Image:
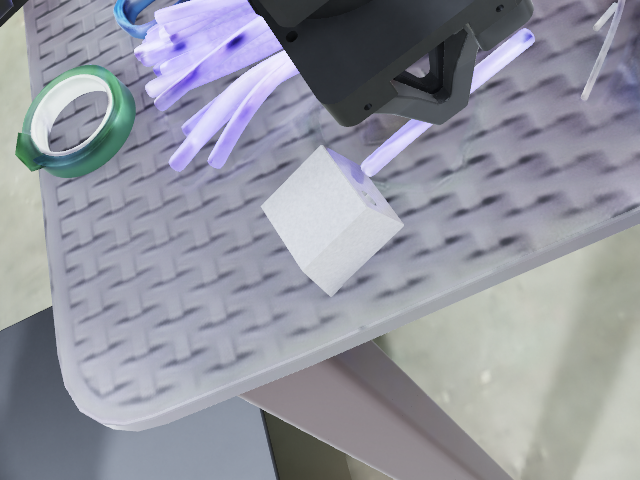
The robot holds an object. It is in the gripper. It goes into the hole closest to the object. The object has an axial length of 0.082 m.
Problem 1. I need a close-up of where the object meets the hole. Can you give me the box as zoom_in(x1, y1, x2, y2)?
zoom_in(290, 80, 420, 210)
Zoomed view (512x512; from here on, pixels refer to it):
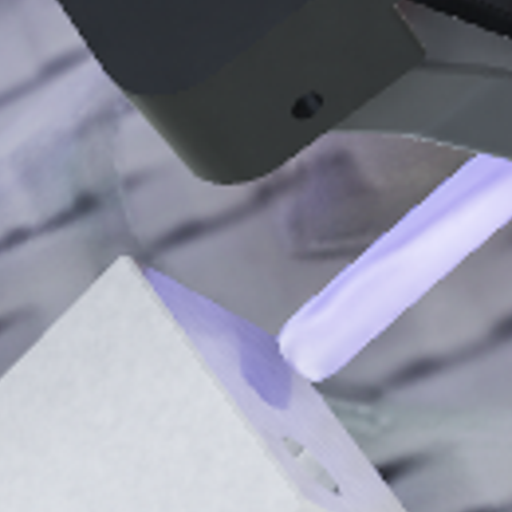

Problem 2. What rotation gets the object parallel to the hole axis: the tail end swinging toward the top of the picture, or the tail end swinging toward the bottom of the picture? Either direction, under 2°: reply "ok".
up

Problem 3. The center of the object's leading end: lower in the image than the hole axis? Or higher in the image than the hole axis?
higher

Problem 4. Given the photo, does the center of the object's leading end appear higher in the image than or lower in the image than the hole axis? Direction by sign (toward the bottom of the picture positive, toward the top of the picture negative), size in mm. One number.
-8.5

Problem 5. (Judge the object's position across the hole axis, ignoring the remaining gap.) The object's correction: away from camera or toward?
Toward the camera.
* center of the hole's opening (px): [311, 465]
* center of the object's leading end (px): [290, 364]
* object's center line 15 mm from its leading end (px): [407, 267]
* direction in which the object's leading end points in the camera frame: [-0.75, 0.62, 0.21]
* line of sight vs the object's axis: 82°
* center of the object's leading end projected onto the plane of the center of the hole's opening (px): [257, 397]
